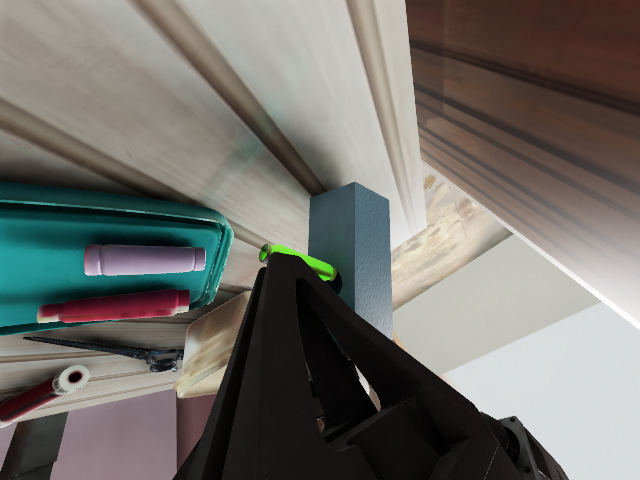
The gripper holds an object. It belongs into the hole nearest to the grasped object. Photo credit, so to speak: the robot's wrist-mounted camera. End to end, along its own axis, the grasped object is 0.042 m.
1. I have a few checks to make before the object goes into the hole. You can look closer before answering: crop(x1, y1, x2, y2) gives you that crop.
crop(280, 230, 380, 330)
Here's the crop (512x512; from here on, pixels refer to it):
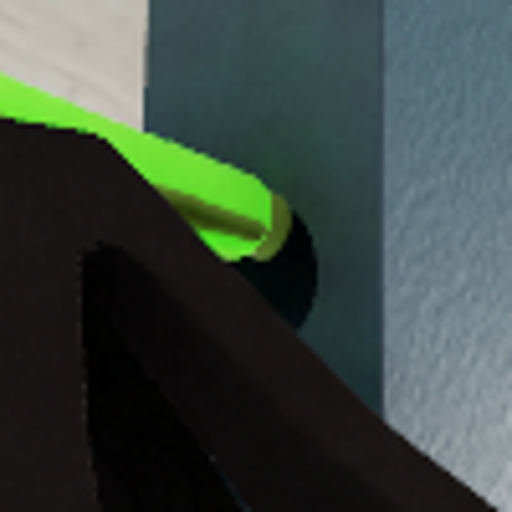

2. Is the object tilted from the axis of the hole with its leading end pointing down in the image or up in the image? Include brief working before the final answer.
Leading end at (267, 226)
10 mm back along its center line: (199, 204)
If it were straight, that would be at (200, 225)
The difference has a component of 20.9 px up in the image
At about 9.94 px/mm, that's 20.9 / 9.94 = 2.1 mm
Its rear end leans asin(2.1 / 10) = 12° that way, so its leading end points down in the image
Answer: Down

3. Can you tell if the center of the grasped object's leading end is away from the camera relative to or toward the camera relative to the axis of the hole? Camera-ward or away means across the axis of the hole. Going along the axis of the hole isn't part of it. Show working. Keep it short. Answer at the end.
Leading end at (267, 226), hole at (265, 271)
Gap along the axis ≈ 0.9 mm
Pushed straight in, it lands at (272, 226)
Its miss has a component of 8.1 px toward the camera
Scale that way ≈ 6.8 px/mm
Offset = 8.1 / 6.8 = 1.2 mm
Answer: Toward

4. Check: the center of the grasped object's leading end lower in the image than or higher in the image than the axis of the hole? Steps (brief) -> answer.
Leading end at (267, 226), hole at (265, 271)
Gap along the axis ≈ 0.9 mm
Pushed straight in, it lands at (272, 226)
Its miss has a component of 44.8 px up in the image
Scale that way ≈ 9.38 px/mm
Offset = 44.8 / 9.38 = 4.8 mm
Answer: Higher

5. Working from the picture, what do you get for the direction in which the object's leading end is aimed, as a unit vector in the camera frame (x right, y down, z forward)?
[0.73, 0.33, 0.60]

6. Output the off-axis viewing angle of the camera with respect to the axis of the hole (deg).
43
